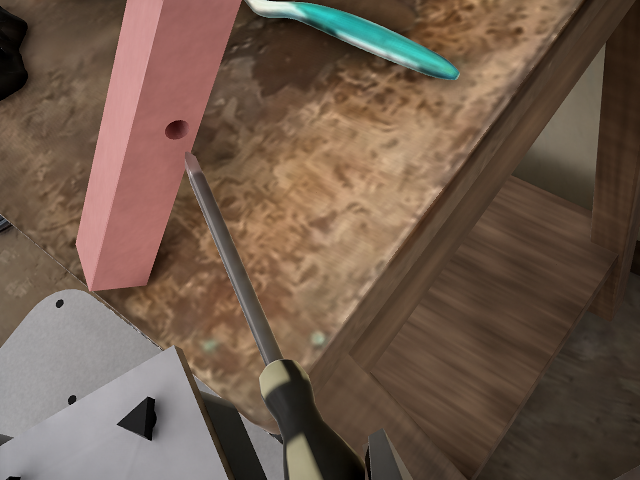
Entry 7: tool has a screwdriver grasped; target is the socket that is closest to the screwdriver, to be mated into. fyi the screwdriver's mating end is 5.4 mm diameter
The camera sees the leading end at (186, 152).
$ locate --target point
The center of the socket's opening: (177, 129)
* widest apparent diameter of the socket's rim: 26 px
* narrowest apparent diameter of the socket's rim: 18 px
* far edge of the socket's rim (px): (181, 138)
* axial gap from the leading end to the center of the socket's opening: 8 mm
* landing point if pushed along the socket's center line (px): (179, 136)

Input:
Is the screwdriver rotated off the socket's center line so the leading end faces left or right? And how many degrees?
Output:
right, 0.9°

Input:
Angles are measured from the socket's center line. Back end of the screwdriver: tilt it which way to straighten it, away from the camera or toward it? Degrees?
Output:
Away from the camera, 4.8°

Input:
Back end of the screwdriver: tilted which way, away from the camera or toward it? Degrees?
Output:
Toward the camera, 4.8°

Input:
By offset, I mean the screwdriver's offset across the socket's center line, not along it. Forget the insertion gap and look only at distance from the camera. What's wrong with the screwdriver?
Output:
Too far from the camera.

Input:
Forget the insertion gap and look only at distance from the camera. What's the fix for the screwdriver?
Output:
Move it toward the camera.
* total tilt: 4.9°
